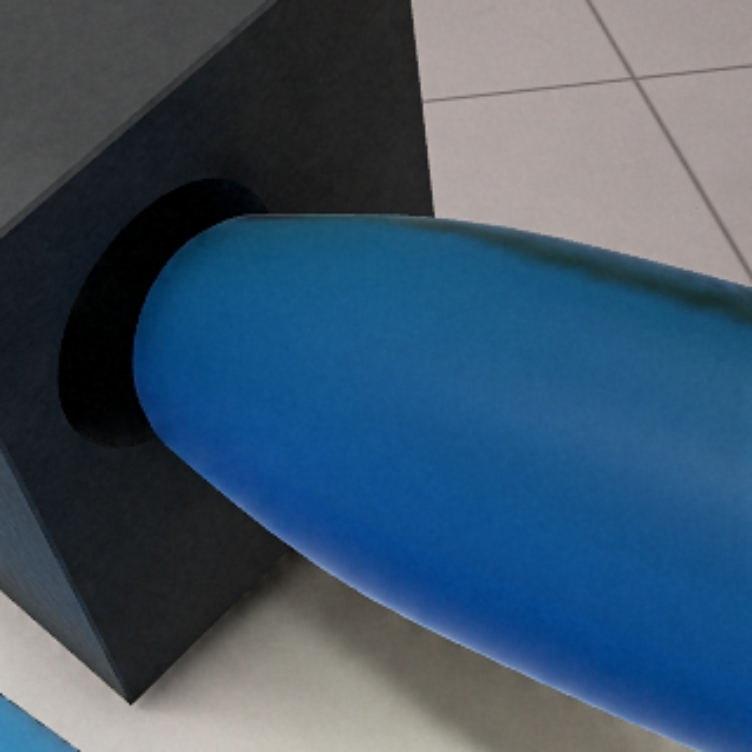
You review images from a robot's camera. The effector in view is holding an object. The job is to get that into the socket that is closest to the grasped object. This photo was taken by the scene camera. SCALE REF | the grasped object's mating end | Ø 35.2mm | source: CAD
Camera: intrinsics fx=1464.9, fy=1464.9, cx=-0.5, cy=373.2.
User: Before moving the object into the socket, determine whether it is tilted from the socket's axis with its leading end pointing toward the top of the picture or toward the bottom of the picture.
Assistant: Down
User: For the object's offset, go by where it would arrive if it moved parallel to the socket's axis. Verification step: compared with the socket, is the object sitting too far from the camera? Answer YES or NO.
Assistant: YES
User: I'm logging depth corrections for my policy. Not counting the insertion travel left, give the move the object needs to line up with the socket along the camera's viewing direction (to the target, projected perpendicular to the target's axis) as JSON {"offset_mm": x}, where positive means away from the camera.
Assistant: {"offset_mm": -4.8}
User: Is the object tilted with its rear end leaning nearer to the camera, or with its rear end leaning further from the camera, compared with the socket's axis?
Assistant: Nearer
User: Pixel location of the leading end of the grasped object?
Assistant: [215, 332]
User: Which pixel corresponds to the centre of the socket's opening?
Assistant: [171, 317]
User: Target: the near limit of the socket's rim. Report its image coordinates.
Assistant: [91, 269]
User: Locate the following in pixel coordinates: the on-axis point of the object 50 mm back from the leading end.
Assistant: [577, 464]
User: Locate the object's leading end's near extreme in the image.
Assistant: [141, 290]
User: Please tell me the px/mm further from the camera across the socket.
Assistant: 4.8
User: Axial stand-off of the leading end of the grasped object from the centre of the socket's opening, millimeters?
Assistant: 3.4 mm
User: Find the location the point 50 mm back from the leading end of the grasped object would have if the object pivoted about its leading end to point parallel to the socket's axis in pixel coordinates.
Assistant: [574, 552]
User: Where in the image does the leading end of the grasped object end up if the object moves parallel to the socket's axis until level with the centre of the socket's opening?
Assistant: [195, 320]
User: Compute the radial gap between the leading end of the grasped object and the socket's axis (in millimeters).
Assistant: 5.0 mm
